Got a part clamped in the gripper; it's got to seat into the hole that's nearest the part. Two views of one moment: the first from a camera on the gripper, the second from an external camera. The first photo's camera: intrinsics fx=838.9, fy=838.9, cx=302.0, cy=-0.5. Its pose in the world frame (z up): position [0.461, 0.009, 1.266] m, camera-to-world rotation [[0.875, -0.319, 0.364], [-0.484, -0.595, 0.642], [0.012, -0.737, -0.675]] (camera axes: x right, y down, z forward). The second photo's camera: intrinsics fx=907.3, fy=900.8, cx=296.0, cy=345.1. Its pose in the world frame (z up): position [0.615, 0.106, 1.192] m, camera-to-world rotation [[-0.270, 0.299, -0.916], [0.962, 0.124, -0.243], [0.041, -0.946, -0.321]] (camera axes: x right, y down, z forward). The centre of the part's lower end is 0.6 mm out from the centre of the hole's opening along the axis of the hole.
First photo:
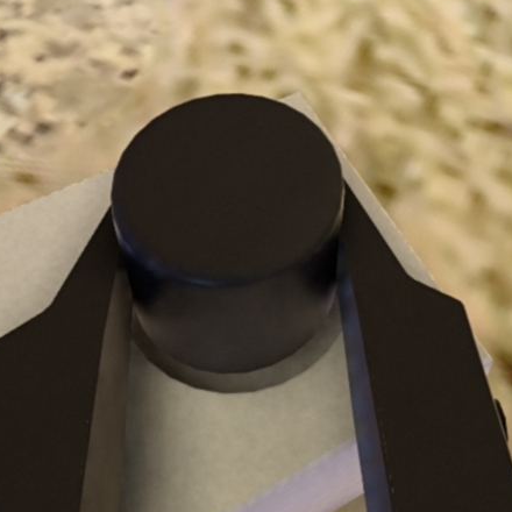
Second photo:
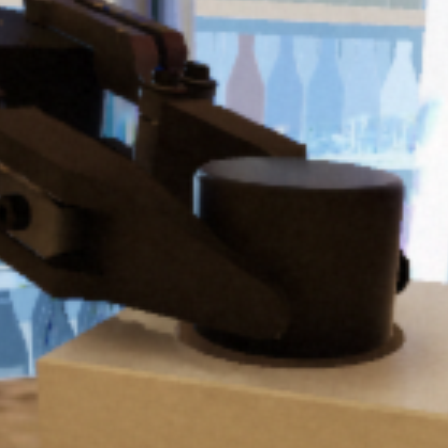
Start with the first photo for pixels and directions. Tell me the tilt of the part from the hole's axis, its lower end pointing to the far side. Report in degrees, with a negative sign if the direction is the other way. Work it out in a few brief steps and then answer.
If it were straight, the part would be seen about 30° from end-on
It's seen about 31° from end-on
Its top leans 31 - 30 = 1° to the far side, so its lower end points to the near side
Answer: -1
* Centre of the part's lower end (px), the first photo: (234, 272)
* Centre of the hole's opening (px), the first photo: (238, 273)
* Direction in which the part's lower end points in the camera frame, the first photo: [-0.01, 0.75, 0.66]
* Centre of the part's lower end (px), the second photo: (292, 325)
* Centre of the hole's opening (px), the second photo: (290, 329)
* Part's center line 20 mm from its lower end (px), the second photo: (299, 198)
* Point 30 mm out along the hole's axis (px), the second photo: (298, 133)
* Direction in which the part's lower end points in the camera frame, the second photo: [-0.05, 0.94, 0.33]
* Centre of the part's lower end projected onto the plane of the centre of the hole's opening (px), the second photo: (292, 328)
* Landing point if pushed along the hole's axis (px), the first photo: (235, 274)
